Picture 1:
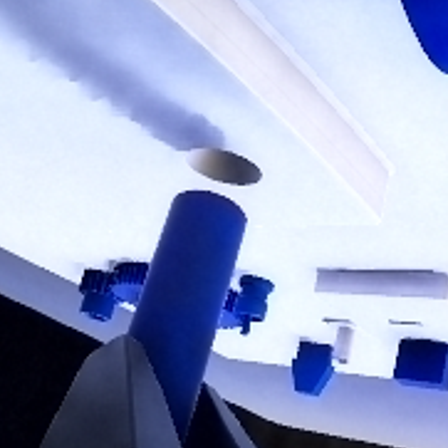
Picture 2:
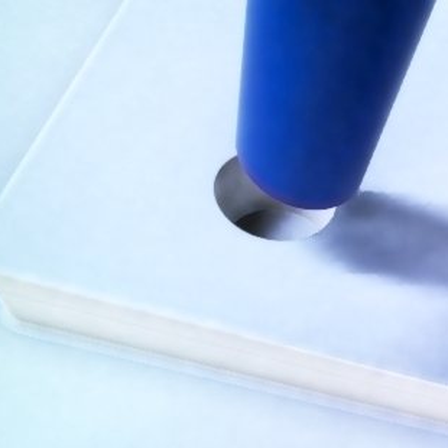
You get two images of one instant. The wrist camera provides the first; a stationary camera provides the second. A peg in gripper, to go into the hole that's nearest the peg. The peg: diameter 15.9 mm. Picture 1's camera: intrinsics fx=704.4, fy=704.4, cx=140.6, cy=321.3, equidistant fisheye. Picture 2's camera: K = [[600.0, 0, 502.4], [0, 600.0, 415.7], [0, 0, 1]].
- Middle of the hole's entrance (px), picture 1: (223, 167)

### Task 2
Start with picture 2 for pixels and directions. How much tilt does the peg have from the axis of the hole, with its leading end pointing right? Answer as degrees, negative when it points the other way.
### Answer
-7

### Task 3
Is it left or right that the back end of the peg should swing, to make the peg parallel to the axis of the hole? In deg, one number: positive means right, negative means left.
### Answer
-7

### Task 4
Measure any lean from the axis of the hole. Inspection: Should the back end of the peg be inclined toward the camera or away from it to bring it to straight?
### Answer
The back end should be inclined 8° away from the camera.

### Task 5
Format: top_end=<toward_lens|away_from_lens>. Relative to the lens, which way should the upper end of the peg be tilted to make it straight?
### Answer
top_end=away_from_lens
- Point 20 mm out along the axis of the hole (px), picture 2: (272, 76)

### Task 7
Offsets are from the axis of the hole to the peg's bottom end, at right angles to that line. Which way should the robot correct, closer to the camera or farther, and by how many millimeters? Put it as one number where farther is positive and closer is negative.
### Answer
+5 mm

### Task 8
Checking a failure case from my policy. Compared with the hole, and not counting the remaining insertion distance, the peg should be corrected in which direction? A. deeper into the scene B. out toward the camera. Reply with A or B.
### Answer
A
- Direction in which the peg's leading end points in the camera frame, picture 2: [-0.44, 0.23, 0.87]
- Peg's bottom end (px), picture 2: (301, 156)
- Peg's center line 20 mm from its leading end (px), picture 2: (331, 35)
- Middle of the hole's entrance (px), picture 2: (276, 193)
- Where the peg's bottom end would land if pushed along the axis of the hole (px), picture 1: (224, 156)
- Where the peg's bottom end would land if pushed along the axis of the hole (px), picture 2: (300, 220)
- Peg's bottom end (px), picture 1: (209, 211)

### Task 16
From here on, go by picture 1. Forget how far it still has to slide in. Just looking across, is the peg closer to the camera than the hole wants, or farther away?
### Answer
closer

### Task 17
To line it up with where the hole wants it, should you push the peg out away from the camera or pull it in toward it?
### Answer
Push out
